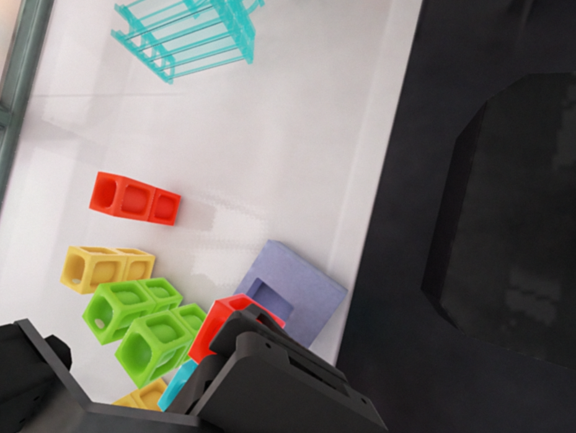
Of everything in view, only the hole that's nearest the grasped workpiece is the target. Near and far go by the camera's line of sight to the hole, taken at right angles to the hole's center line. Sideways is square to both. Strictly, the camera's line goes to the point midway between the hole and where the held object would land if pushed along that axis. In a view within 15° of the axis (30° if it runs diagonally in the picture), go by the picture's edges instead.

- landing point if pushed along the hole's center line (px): (266, 319)
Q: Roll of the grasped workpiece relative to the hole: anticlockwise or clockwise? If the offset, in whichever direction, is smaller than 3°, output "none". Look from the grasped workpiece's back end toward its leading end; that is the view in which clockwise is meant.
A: anticlockwise
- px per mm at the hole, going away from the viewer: 0.9
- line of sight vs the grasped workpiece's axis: 27.1°
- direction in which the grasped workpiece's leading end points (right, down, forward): [0.35, 0.13, 0.93]
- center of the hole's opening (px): (262, 310)
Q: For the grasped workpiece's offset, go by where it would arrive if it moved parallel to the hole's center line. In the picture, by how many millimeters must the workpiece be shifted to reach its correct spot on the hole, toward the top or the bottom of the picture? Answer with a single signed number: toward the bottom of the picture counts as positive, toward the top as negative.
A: -10 mm
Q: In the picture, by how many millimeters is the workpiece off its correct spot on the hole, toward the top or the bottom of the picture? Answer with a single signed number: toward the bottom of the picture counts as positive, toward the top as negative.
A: +10 mm
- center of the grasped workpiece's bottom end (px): (251, 330)
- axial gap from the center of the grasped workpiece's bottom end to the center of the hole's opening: 35 mm
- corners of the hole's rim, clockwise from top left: (257, 276), (294, 307), (267, 346), (233, 313)
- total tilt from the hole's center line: 2.6°
